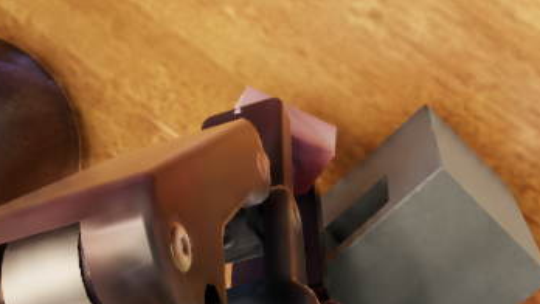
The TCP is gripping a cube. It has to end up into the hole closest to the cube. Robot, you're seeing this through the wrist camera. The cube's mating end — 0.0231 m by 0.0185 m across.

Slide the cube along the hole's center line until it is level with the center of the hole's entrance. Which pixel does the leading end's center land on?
[351, 214]
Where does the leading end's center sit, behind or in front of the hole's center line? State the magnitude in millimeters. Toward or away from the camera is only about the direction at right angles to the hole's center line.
behind, 3.4 mm
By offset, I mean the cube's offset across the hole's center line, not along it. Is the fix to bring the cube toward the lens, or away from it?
Toward the lens, 3.4 mm.
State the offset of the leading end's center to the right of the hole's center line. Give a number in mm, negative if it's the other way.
-0.2
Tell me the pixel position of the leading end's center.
[311, 173]
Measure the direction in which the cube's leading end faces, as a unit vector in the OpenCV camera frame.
[0.84, 0.54, -0.02]
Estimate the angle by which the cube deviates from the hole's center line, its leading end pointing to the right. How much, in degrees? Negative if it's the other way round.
13
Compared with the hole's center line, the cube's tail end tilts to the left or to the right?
left
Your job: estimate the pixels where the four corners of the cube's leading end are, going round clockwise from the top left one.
[336, 127], [334, 154], [285, 223], [291, 190]
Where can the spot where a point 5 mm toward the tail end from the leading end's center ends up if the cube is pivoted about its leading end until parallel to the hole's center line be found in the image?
[298, 160]
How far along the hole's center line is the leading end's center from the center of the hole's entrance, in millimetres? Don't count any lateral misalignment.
14.9 mm
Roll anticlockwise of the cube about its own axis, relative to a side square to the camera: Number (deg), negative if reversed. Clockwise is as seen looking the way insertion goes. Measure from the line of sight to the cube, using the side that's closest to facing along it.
-23
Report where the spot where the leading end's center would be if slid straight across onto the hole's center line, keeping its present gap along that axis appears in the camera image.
[314, 174]
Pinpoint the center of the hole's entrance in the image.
[354, 216]
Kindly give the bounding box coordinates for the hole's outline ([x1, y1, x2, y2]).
[318, 172, 388, 263]
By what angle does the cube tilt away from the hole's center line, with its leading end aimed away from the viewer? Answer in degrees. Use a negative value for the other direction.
0
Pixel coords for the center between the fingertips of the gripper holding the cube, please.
[262, 154]
